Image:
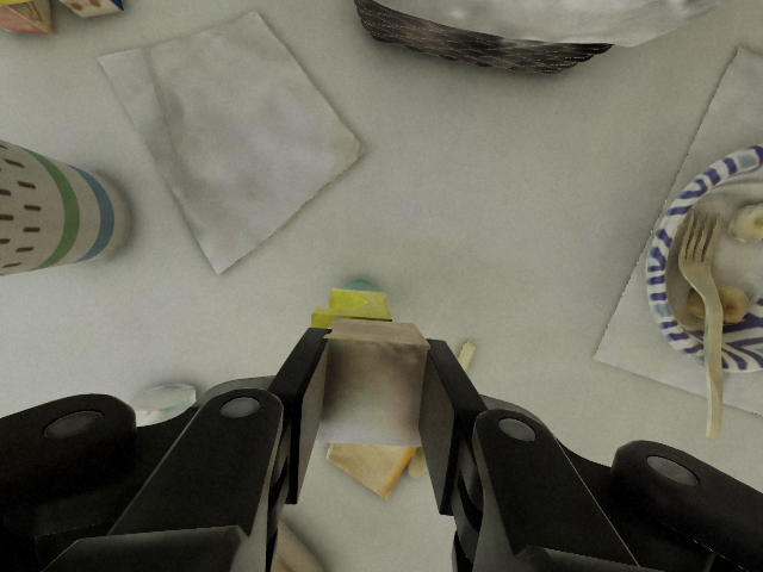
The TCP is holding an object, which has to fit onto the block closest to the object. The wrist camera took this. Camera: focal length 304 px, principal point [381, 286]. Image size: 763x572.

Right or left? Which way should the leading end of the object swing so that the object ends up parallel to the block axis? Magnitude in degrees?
0°

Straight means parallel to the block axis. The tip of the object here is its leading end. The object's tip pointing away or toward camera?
away

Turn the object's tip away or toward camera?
toward

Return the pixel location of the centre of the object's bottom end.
[371, 359]

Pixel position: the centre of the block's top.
[349, 355]

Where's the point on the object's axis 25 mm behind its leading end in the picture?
[372, 388]

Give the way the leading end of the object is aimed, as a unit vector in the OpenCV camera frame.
[-0.04, -0.08, 1.00]

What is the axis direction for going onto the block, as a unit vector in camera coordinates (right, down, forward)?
[-0.03, -0.14, 0.99]

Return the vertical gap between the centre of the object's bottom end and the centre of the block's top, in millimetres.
4.1 mm

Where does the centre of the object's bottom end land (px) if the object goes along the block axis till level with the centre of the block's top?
[371, 355]
